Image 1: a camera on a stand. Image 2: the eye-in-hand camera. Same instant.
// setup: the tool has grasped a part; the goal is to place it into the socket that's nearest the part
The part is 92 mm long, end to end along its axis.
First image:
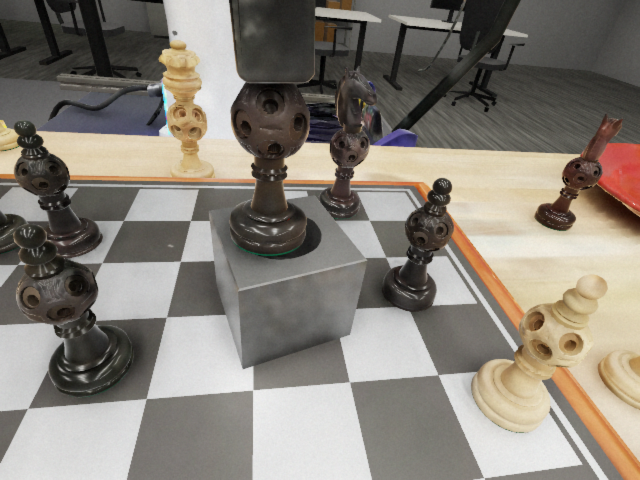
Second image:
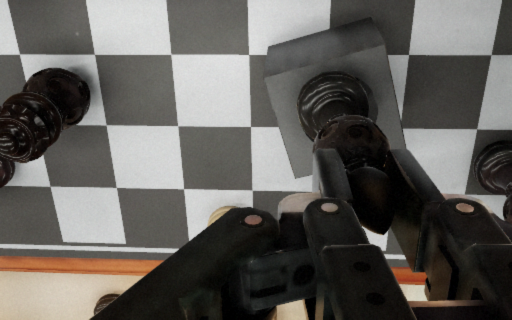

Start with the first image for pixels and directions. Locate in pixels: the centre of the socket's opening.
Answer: (280,232)
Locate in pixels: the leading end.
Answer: (267,236)
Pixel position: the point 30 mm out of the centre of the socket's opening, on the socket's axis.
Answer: (282,166)
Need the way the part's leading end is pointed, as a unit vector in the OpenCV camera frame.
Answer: [-0.11, 0.85, 0.52]
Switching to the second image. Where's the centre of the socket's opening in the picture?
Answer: (338,113)
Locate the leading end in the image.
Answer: (329,102)
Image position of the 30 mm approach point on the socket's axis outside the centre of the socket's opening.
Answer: (343,144)
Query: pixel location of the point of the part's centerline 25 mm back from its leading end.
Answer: (339,128)
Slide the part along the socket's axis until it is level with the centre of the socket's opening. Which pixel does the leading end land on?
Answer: (329,101)
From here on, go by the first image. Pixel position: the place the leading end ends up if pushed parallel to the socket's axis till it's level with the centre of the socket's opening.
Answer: (267,238)
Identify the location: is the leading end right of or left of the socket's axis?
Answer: Left
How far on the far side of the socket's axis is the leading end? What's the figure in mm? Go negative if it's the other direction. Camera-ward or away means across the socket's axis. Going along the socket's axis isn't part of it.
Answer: -4.1
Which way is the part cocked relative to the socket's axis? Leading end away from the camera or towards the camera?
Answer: Towards
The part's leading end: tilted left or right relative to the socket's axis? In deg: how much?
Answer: 1 degree left
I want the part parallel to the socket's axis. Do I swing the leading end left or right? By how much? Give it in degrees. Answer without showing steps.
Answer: 1 degree right
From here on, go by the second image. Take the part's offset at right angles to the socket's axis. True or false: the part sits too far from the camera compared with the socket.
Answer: False
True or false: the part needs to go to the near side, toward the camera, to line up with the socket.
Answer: False
